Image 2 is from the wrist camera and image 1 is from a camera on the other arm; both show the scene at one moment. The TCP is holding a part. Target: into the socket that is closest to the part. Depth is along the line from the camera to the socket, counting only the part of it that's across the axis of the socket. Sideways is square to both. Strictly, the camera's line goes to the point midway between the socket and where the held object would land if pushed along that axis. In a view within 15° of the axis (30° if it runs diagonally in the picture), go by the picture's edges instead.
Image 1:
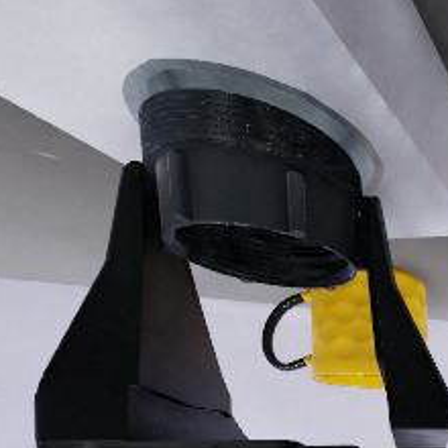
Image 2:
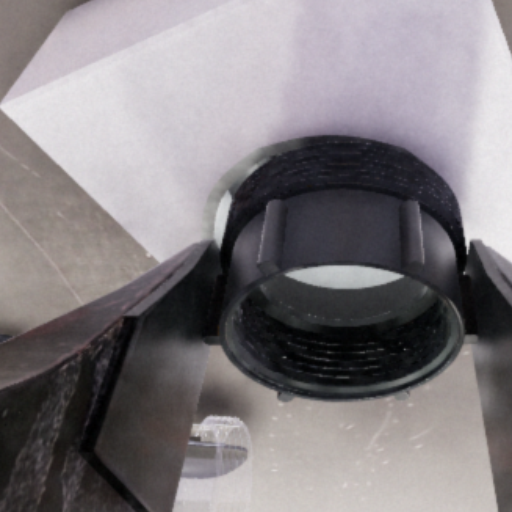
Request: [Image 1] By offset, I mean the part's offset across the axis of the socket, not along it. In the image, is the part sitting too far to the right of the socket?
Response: No

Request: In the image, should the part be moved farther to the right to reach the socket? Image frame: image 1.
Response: Yes

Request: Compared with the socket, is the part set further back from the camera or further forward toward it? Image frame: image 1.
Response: Further back
